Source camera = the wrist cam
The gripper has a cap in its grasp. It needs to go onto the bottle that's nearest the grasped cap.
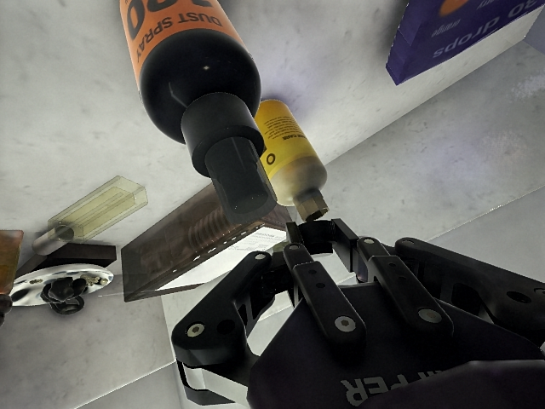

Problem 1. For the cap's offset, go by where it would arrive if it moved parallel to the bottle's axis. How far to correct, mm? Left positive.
-5.1 mm
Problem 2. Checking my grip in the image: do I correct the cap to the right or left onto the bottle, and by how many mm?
Right, 5.1 mm
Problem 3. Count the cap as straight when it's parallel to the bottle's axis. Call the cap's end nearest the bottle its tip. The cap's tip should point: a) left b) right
a
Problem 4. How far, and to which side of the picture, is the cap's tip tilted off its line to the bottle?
18° to the right
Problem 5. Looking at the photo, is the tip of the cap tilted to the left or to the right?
To the right.
